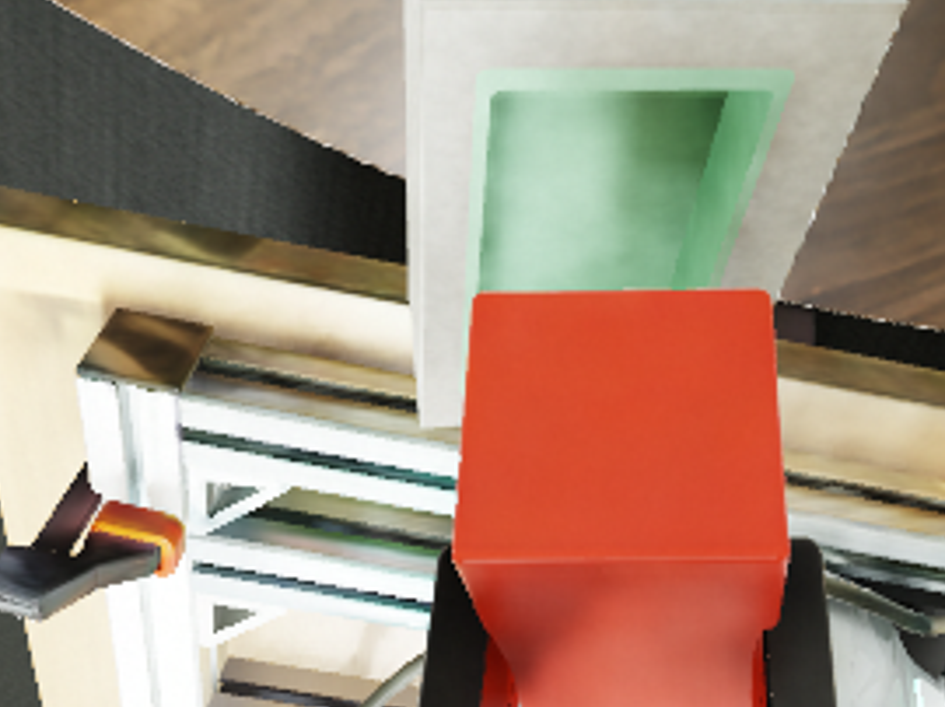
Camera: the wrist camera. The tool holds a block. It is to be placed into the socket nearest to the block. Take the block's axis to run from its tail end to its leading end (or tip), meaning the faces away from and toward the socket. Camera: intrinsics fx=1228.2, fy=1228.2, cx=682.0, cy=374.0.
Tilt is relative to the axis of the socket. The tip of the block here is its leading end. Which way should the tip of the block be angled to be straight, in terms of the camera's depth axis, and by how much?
Toward the camera, 2°
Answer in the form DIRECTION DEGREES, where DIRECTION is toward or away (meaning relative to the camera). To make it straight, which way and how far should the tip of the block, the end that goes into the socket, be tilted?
toward 2
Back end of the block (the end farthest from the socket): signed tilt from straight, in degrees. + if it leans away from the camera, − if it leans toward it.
-2°
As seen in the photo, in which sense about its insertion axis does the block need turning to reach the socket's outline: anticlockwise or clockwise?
clockwise
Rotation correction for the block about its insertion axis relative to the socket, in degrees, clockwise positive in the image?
+11
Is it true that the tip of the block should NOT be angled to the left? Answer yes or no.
no
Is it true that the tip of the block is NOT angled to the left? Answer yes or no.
yes
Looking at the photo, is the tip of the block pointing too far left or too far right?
It's pointing too far right.
